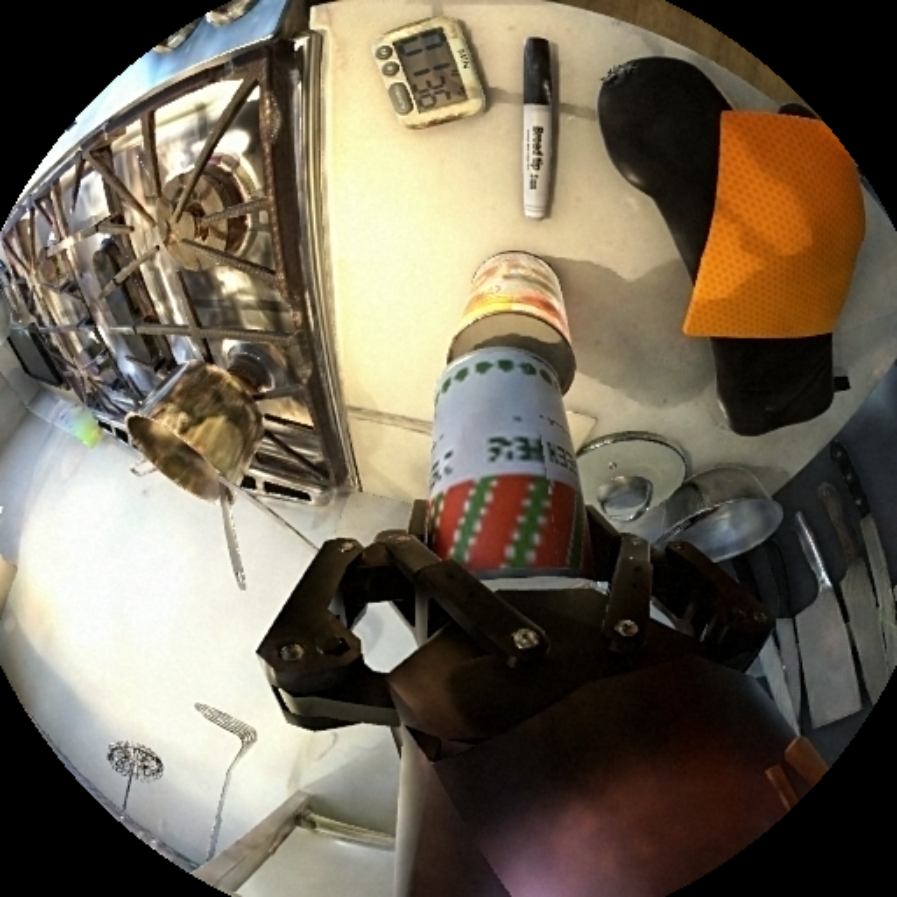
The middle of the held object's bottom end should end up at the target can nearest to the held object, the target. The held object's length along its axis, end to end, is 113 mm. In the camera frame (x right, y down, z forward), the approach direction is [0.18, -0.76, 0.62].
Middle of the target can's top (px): (510, 369)
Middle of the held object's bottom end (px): (497, 396)
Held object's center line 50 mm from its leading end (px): (503, 469)
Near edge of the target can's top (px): (517, 311)
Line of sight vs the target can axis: 37°
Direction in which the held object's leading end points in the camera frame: [0.03, -0.82, 0.57]
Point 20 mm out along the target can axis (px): (508, 391)
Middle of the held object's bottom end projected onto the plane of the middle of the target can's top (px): (498, 387)
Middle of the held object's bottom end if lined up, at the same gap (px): (510, 378)
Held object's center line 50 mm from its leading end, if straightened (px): (488, 463)

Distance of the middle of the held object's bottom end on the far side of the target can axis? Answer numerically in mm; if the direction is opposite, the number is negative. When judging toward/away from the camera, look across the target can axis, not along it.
14.6

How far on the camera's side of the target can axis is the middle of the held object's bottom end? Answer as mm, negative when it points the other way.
-14.6

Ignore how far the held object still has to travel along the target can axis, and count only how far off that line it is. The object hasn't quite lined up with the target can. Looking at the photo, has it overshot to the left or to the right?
It has overshot to the left.

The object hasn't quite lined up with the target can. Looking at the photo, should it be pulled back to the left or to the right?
It should be pulled back to the right.

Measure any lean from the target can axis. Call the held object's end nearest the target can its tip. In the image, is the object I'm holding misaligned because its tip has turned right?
No

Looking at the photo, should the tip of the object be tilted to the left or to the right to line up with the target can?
To the right.

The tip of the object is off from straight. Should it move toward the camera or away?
away
